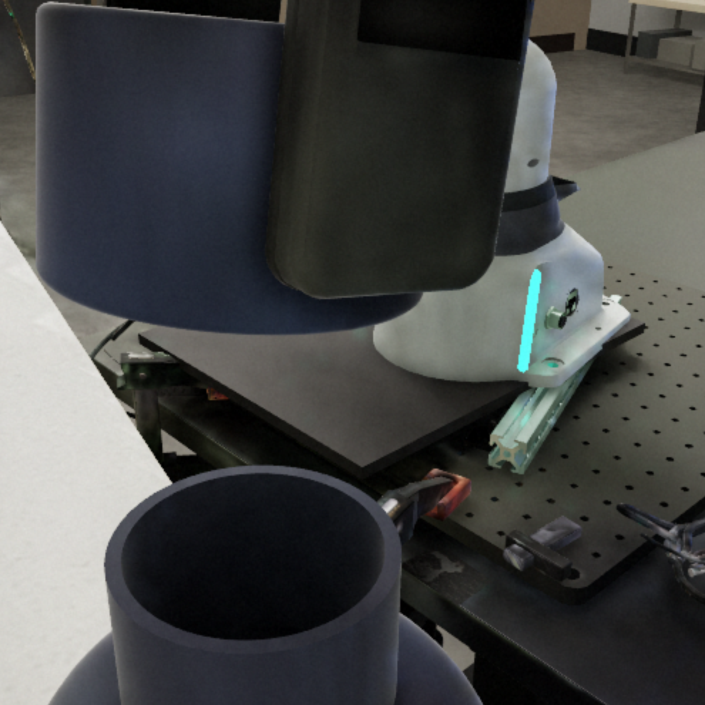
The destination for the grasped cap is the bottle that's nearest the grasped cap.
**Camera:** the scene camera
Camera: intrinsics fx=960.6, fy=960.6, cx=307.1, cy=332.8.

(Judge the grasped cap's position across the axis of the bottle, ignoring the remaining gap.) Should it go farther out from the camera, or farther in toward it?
Farther in toward the camera, 3.6 mm.
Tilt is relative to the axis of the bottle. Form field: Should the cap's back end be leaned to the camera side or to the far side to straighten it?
The back end should be leaned 7° to the camera side.
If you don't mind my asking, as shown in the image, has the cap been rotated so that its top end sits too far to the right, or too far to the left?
Its top end sits 6° too far to the right.
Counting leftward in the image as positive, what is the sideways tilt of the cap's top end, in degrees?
-6°
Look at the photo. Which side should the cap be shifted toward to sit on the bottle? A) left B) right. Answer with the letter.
B
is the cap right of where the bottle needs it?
no
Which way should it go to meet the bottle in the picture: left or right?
Right
